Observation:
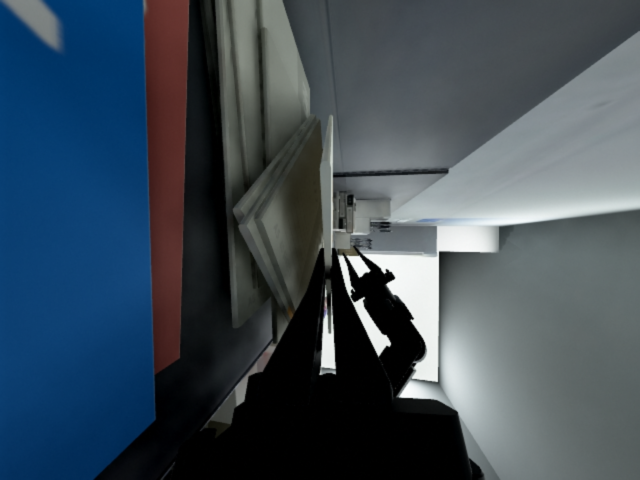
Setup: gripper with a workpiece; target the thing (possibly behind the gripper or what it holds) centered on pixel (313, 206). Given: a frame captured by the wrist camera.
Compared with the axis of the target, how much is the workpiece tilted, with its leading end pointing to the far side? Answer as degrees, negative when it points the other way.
-5

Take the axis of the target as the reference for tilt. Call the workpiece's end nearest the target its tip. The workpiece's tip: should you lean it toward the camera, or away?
away

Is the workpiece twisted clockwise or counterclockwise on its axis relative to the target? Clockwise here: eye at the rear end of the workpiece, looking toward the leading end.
clockwise

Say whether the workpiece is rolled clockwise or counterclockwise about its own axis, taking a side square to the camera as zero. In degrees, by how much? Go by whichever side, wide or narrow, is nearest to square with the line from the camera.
counterclockwise, 27 deg

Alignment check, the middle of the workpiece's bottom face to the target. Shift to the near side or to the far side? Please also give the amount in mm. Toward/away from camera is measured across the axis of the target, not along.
Hard to tell from this view: probably between 22 mm to the near side and 0 mm. I'd look again from closer, or from another side.

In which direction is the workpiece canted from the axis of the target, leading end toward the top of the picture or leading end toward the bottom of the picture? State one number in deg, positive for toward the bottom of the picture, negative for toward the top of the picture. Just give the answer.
1

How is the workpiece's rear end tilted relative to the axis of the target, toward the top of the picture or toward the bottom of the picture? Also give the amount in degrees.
up, 1 deg

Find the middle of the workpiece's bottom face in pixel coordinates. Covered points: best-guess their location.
(328, 204)

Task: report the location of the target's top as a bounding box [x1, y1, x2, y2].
[261, 117, 327, 329]

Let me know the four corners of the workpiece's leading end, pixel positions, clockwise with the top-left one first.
(328, 115), (330, 214), (328, 333), (319, 161)

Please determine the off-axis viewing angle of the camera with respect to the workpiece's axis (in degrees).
88 deg

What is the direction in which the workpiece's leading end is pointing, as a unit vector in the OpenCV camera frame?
[-1.00, 0.01, 0.08]

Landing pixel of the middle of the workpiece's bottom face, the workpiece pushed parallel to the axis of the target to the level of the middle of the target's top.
(314, 204)

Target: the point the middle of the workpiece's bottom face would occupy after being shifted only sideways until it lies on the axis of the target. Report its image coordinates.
(328, 206)
